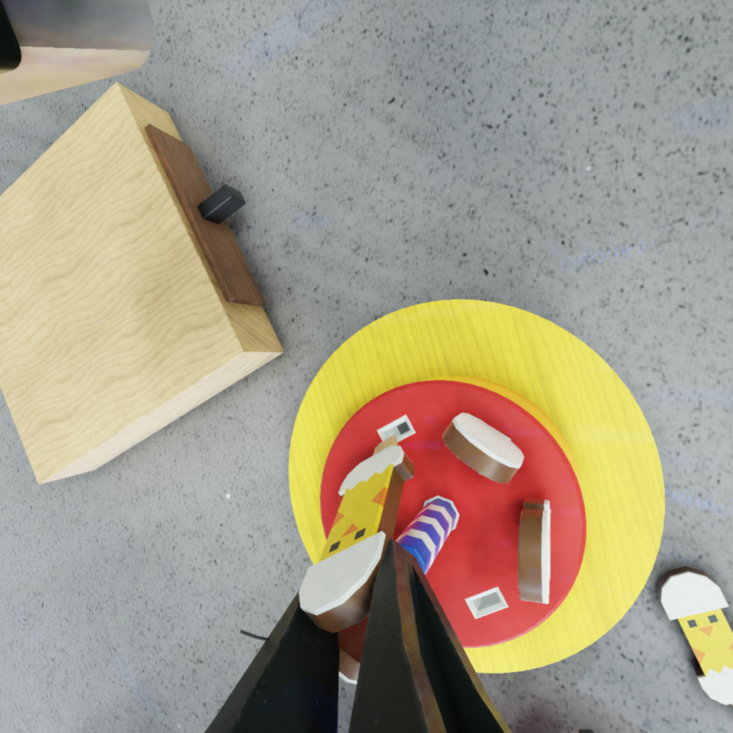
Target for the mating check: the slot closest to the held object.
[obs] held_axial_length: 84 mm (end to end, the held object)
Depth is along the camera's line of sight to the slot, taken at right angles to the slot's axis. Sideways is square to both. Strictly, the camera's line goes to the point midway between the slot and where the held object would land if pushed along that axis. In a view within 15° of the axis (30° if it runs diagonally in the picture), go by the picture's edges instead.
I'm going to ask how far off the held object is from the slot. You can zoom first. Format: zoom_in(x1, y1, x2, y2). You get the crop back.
zoom_in(350, 400, 450, 500)
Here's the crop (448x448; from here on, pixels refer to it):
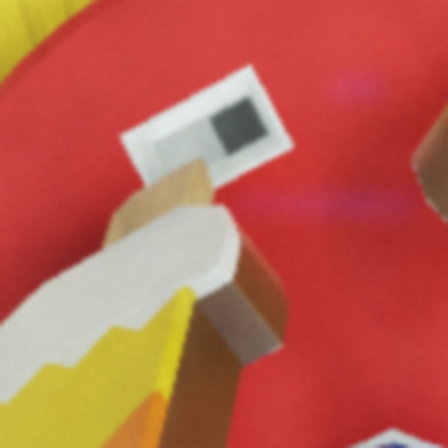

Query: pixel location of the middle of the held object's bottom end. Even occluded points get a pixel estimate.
[170, 180]

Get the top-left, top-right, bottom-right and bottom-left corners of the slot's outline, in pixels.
[135, 141], [246, 81], [277, 141], [165, 200]

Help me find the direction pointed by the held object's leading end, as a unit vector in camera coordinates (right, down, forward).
[0.18, -0.36, 0.91]

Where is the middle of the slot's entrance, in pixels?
[205, 141]

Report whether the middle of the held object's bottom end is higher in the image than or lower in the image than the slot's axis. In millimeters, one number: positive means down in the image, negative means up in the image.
1.6

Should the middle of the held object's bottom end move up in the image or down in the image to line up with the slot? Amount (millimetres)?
up, 1.6 mm

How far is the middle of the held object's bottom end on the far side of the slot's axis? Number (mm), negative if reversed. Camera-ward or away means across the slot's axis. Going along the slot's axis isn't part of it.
2.2

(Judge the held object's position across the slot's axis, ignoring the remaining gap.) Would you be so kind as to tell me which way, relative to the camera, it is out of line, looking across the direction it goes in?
Away from the camera

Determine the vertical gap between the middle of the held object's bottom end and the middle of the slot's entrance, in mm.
6.6 mm

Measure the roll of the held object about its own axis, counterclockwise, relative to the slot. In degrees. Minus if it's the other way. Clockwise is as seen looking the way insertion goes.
2

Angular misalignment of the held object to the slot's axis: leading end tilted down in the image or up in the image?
up

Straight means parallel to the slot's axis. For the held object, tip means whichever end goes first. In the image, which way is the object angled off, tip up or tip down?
Tip up

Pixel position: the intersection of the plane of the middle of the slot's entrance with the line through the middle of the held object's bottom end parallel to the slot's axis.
[193, 168]

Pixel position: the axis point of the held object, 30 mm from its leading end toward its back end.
[111, 382]

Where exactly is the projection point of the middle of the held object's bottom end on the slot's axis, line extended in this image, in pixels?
[182, 153]
